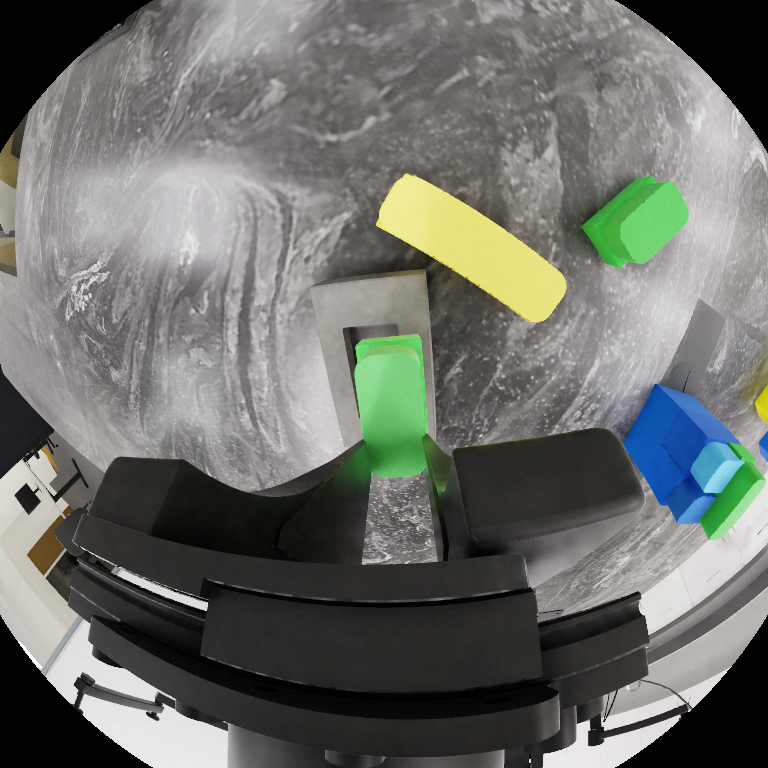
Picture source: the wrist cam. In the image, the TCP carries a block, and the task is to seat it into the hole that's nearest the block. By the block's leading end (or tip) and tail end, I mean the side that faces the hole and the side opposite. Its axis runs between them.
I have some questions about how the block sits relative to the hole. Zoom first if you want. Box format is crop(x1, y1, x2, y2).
crop(310, 290, 520, 500)
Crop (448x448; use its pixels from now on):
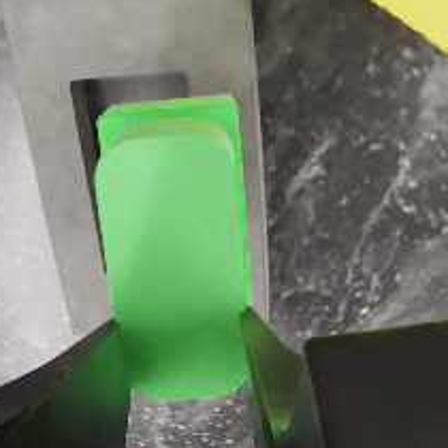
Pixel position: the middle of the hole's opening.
(142, 182)
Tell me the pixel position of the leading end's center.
(183, 220)
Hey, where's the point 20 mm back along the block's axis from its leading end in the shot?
(179, 247)
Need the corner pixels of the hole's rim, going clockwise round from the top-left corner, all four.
(68, 80), (186, 71), (208, 273), (105, 275)
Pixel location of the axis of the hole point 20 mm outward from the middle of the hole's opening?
(128, 214)
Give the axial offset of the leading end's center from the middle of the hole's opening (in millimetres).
23.9
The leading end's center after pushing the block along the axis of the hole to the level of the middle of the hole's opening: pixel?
(193, 179)
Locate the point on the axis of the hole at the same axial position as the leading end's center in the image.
(125, 222)
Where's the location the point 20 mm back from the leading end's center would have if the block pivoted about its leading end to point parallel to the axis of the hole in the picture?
(171, 262)
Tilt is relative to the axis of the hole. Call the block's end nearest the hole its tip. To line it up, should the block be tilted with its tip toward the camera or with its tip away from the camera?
Tilt it 12° with its tip toward the camera.
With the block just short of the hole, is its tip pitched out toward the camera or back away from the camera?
Back away from the camera
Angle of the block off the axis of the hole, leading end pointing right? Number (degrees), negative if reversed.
-1
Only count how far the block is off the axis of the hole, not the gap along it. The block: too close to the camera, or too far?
Too close
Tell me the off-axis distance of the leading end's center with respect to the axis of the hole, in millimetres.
15.4
